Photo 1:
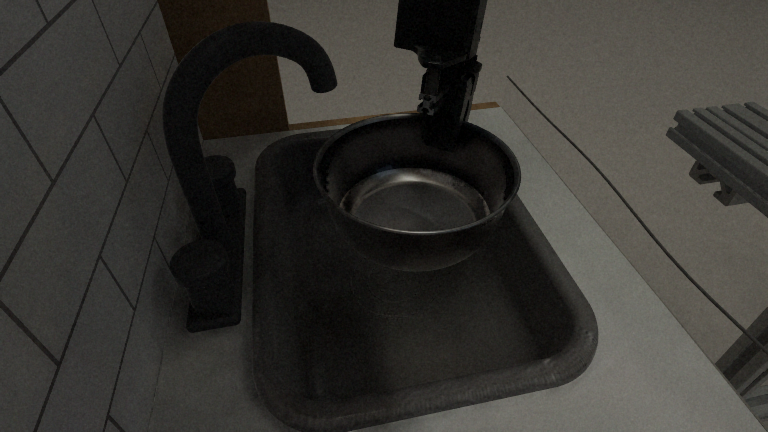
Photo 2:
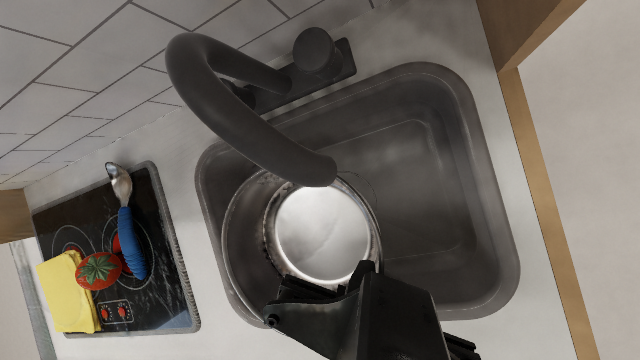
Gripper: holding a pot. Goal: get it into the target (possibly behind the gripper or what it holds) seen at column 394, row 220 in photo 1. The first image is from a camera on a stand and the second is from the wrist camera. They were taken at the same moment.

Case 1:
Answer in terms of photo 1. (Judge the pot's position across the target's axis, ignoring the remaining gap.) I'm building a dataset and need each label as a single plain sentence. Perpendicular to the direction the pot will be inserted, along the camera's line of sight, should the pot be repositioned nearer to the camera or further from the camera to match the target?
It should be repositioned further from the camera.

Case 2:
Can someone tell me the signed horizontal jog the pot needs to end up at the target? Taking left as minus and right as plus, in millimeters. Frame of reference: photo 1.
-12.5 mm

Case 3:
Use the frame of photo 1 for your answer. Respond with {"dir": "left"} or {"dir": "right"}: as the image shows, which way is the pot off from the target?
{"dir": "right"}

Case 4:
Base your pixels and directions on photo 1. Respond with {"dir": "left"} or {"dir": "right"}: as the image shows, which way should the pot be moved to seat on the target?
{"dir": "left"}
